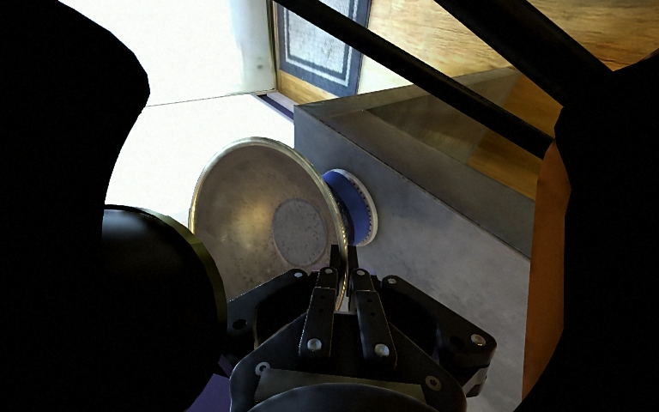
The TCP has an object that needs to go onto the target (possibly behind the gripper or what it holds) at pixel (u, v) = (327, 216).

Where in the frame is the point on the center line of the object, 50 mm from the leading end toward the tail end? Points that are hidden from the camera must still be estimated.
[268, 239]

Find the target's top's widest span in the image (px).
79 px

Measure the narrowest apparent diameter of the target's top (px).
39 px

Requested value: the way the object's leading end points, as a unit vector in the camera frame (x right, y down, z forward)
[0.49, -0.08, 0.87]

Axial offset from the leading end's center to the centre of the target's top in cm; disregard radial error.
3.49 cm

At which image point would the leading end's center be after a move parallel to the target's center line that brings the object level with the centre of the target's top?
[320, 219]

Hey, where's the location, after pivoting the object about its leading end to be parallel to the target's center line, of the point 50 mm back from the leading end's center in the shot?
[259, 250]

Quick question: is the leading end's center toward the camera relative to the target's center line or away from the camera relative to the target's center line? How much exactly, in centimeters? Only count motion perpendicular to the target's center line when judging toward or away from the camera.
Unclear from this view: somewhere between 1.40 cm away and 2.50 cm away. I'd look again from closer, or from another side.

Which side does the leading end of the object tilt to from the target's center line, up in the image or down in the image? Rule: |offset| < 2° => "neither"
Down

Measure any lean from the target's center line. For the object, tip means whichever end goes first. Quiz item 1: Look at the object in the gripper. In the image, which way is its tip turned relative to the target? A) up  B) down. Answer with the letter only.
B

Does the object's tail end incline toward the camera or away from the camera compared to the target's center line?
Toward

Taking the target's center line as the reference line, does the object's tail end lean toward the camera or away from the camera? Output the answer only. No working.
Toward
